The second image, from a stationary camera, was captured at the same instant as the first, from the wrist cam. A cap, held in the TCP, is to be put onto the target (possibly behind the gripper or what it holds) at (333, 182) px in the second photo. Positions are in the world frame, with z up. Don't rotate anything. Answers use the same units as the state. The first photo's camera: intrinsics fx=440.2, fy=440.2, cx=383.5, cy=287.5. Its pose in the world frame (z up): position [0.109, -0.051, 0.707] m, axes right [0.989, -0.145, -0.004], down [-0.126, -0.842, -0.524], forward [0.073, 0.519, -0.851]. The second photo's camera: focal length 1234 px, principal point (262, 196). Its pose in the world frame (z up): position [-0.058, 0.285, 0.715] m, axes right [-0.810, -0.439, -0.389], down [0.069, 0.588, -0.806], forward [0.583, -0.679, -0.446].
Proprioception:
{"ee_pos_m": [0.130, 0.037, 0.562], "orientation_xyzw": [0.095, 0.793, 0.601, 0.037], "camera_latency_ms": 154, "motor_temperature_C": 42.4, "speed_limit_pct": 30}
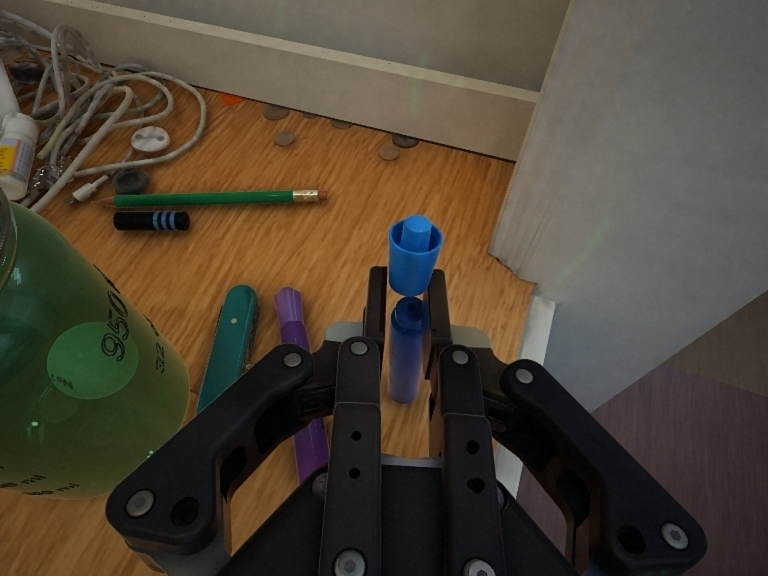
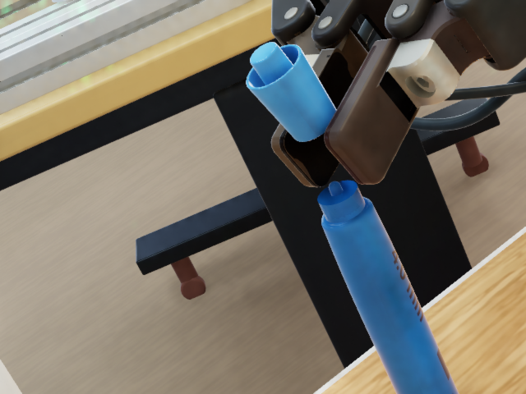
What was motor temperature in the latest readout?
42.4 C

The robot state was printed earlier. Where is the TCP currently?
[0.130, 0.037, 0.562]
